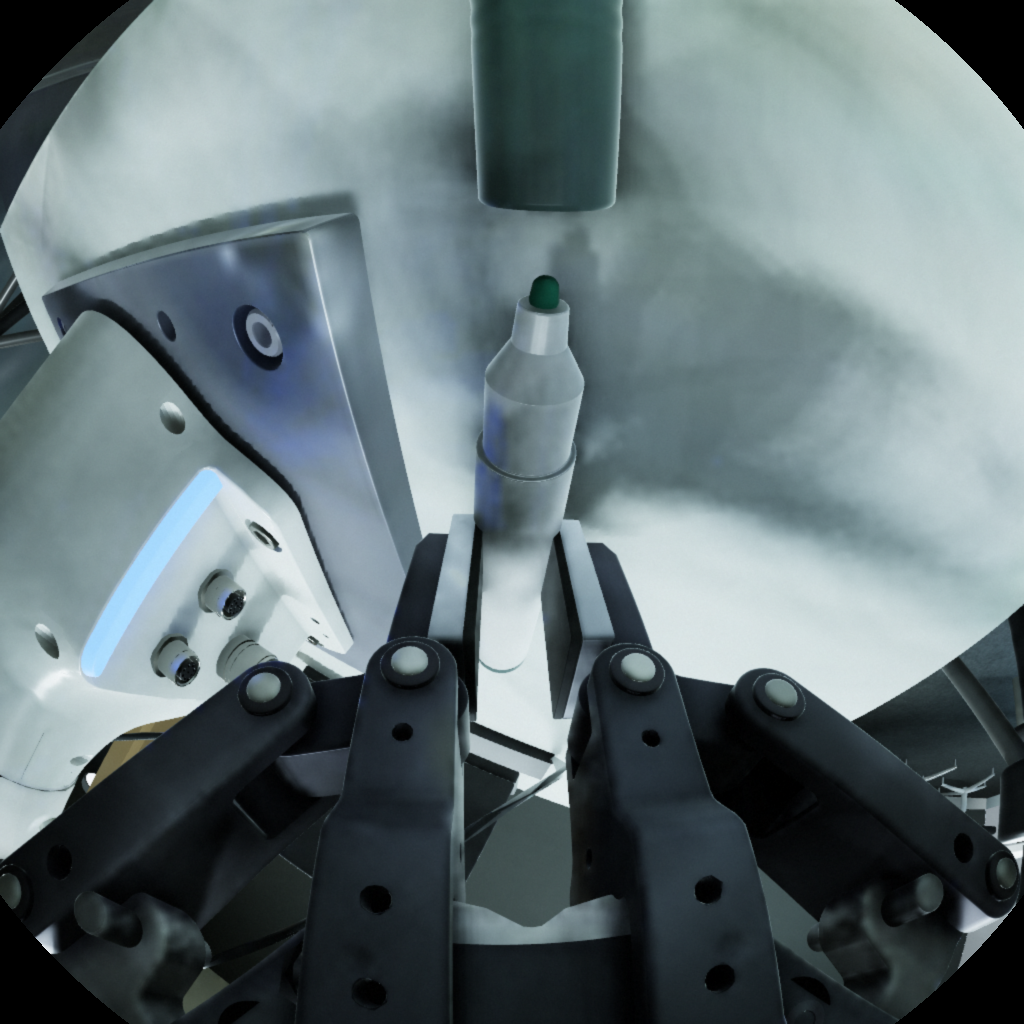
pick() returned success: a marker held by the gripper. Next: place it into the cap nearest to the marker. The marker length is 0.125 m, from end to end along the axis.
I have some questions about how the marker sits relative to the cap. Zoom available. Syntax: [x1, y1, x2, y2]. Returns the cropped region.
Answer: [400, 70, 720, 390]
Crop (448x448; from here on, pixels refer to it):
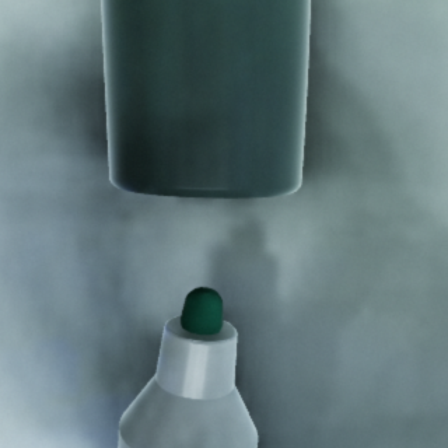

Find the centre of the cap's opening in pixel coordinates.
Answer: (205, 182)

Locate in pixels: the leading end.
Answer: (205, 289)

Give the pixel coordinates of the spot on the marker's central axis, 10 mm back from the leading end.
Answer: (194, 379)

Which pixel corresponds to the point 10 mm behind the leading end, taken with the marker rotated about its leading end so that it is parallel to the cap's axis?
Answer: (203, 380)

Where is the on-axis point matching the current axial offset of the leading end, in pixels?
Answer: (203, 280)

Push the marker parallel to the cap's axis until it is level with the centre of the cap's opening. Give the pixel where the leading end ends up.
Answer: (207, 187)

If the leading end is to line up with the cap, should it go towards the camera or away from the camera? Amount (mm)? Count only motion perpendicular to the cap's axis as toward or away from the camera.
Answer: 2.7 mm away

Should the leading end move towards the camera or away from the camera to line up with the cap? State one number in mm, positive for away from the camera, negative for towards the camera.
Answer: 2.7

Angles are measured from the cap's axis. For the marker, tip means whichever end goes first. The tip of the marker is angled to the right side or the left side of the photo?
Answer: It is angled to the right side.

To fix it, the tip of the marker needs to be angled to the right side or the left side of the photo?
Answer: It needs to be angled to the left side.
